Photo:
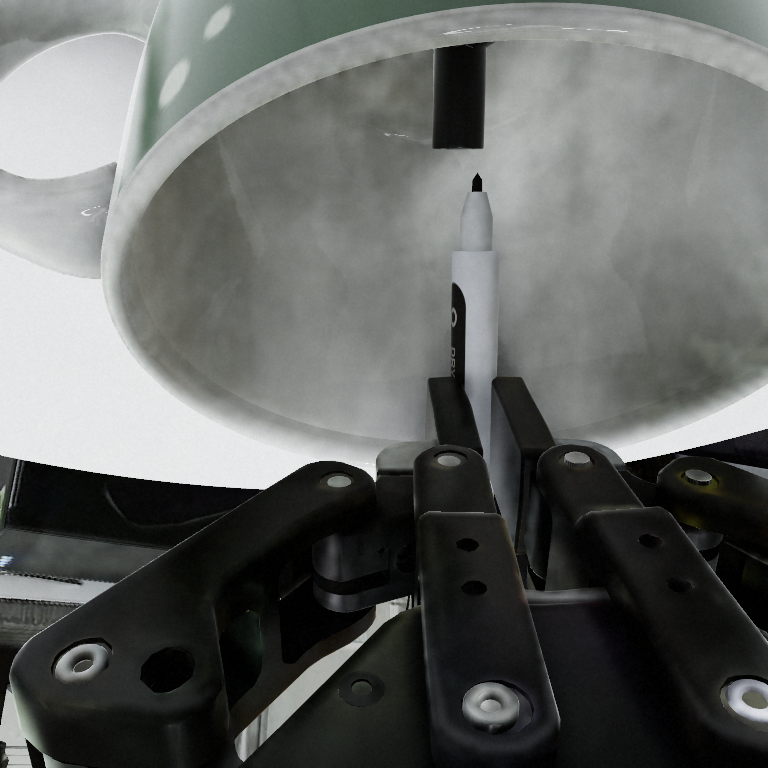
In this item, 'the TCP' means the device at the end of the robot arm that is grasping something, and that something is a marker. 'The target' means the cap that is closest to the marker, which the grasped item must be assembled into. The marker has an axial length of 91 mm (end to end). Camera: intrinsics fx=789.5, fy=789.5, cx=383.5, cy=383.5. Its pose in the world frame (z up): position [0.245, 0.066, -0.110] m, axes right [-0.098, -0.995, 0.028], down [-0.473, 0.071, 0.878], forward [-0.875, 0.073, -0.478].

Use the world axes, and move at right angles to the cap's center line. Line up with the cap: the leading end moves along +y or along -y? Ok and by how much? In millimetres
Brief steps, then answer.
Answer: Move right ≈ -4.1 mm, along [-0.02, -0.99, 0.10]
Move to the far side ≈ -7.2 mm, along [-0.72, -0.05, -0.69]
y: -4.1 × -0.99 + -7.2 × -0.05 = 4.4 mm
=> 4.4 mm +y
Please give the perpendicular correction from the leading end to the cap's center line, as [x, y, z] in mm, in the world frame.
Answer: [5.3, 4.4, 4.6]
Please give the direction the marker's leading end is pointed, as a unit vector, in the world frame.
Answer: [0.63, -0.08, -0.77]
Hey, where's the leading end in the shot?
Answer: x=477, y=172
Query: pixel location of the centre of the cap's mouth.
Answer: x=457, y=149
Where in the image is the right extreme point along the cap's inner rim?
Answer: x=476, y=149
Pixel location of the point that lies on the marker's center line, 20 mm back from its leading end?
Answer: x=475, y=270
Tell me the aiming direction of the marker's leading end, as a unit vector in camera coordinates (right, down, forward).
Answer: [0.00, -0.98, -0.19]
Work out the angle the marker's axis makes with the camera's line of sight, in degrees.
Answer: 86
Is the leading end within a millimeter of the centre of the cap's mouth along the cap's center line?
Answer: No
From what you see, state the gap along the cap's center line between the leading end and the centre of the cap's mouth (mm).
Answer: 4.5
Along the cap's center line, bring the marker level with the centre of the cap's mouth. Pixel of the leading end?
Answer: x=478, y=149
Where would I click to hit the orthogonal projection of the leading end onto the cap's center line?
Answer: x=457, y=172
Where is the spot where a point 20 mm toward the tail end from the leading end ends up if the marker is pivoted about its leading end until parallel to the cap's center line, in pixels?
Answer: x=474, y=269
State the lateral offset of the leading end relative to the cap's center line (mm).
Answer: 8.3
